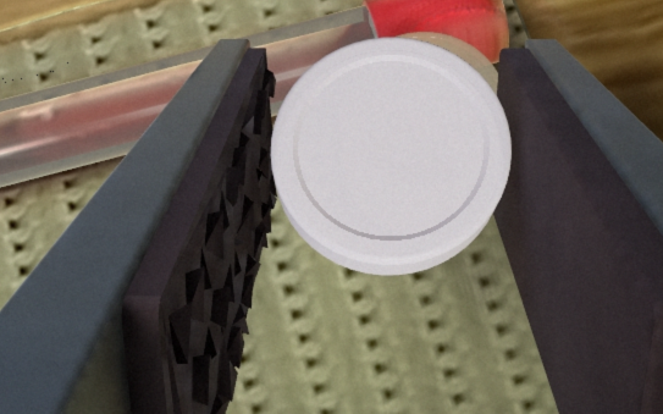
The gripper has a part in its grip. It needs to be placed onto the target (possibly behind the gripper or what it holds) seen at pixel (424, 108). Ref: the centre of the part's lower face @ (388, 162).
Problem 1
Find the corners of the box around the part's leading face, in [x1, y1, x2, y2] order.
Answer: [275, 58, 503, 275]

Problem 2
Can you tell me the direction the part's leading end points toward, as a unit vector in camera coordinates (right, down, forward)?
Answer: [0.02, 0.29, 0.96]

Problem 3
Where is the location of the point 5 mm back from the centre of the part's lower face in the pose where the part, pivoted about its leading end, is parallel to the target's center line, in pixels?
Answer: (391, 148)

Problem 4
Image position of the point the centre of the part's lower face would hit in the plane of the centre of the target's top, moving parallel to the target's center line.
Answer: (382, 199)

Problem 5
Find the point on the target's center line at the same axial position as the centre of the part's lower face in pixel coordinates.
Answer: (438, 56)

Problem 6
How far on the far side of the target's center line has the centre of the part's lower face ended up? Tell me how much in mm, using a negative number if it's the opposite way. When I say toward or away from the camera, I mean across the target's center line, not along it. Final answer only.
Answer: -12.6

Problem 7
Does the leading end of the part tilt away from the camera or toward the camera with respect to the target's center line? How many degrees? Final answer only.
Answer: Toward, 2°
